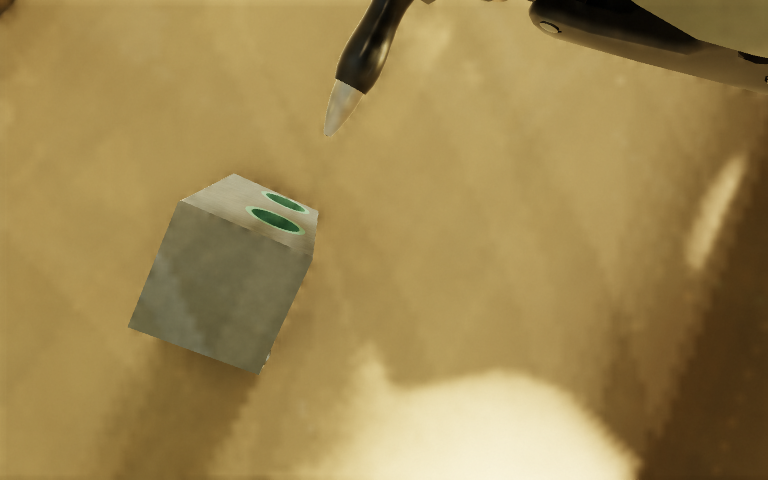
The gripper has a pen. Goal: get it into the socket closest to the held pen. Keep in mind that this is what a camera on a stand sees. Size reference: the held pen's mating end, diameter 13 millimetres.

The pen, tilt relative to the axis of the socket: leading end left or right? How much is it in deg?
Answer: Left, 1°
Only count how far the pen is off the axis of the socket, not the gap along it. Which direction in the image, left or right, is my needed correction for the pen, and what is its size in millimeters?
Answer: Left, 3.9 mm
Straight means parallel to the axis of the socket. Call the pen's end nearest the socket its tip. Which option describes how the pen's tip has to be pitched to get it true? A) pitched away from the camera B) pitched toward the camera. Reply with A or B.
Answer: B
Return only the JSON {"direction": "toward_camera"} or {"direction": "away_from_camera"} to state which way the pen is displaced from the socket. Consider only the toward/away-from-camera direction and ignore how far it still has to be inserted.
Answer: {"direction": "toward_camera"}
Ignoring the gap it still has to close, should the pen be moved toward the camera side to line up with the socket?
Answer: No
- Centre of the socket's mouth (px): x=275, y=220
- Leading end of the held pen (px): x=326, y=135
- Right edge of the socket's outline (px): x=299, y=230
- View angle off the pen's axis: 86°
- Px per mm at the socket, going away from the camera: 0.6
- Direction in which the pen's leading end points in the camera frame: [-0.46, 0.87, 0.20]
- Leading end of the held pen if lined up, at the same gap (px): x=315, y=130
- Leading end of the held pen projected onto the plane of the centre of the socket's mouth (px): x=285, y=228
